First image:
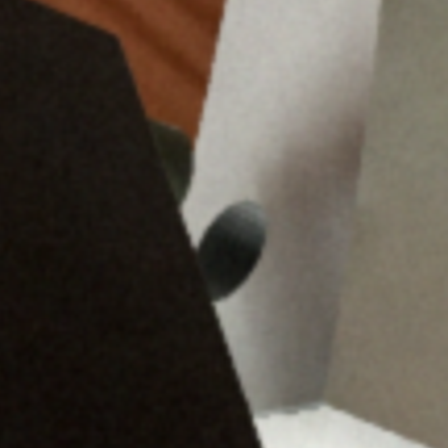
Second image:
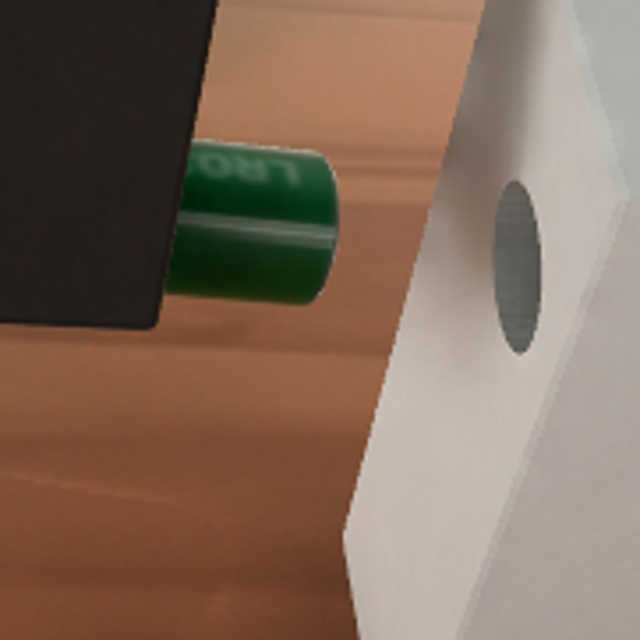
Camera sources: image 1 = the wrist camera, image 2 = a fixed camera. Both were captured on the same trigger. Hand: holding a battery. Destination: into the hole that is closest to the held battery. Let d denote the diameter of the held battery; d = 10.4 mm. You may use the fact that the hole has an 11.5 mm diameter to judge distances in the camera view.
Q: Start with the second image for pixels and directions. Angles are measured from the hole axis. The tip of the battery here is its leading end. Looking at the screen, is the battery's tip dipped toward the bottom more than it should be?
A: Yes
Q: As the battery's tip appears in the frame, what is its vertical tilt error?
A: Tip tilted down
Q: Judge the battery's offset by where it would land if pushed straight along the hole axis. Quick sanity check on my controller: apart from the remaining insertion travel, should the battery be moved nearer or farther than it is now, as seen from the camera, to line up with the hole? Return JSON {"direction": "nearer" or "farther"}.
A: {"direction": "nearer"}
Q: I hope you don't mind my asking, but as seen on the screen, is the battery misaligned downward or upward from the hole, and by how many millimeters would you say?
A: Upward, 2.8 mm
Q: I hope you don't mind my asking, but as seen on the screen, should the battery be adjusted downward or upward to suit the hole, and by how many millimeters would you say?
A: Downward, 2.8 mm
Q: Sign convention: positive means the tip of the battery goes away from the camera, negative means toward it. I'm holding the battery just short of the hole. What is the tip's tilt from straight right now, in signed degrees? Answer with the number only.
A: 8
